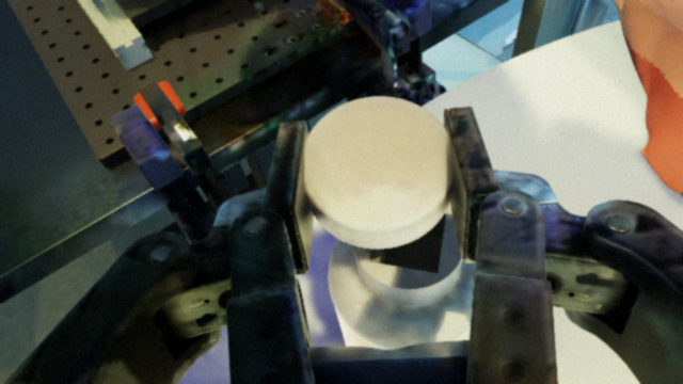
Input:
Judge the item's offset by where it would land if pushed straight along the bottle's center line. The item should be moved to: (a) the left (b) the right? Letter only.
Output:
b
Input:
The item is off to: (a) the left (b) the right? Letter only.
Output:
a
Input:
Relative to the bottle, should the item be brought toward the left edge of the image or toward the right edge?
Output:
It should be brought toward the right edge.
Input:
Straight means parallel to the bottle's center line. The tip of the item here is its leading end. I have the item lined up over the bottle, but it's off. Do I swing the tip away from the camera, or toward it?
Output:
Toward the camera.
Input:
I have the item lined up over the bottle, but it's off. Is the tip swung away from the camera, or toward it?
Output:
Away from the camera.
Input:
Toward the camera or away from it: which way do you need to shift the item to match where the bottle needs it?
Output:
Toward
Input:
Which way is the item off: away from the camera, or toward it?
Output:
away
